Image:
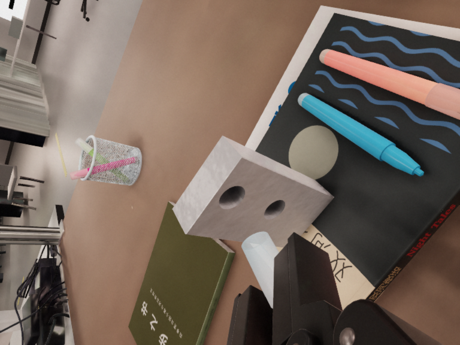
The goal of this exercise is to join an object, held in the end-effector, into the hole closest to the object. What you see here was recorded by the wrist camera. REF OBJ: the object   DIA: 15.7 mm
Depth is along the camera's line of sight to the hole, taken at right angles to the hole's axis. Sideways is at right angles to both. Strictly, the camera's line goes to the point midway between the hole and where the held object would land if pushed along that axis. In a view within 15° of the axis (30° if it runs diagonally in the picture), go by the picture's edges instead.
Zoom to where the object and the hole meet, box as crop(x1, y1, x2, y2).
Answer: crop(160, 160, 320, 320)
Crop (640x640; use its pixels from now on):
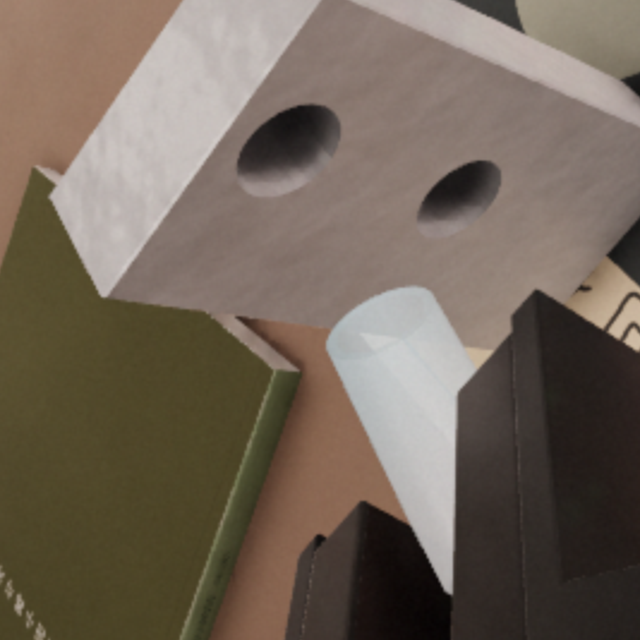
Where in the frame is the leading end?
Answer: [380, 324]
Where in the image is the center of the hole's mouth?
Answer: [289, 151]
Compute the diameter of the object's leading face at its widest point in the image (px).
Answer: 119 px
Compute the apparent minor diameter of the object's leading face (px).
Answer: 52 px
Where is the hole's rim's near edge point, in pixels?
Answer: [267, 120]
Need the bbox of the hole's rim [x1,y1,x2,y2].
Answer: [236, 104, 340, 197]
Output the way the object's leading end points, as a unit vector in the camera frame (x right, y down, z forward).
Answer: [-0.39, -0.68, 0.63]
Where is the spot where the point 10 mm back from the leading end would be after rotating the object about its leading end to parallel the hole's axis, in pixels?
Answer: [423, 383]
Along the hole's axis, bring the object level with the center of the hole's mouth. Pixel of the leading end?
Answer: [266, 166]
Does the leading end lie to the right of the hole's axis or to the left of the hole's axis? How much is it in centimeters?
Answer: Left, 0.40 cm
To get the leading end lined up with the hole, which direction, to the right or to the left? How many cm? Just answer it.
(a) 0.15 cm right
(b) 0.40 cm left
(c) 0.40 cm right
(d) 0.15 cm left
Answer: c
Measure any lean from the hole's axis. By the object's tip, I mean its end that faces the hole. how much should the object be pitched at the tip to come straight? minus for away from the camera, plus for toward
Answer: -4°
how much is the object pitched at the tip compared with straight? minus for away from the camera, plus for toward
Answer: +4°
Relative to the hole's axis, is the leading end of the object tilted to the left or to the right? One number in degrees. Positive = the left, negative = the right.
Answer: -7
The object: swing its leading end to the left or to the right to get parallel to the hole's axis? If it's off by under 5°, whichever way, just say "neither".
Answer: Left
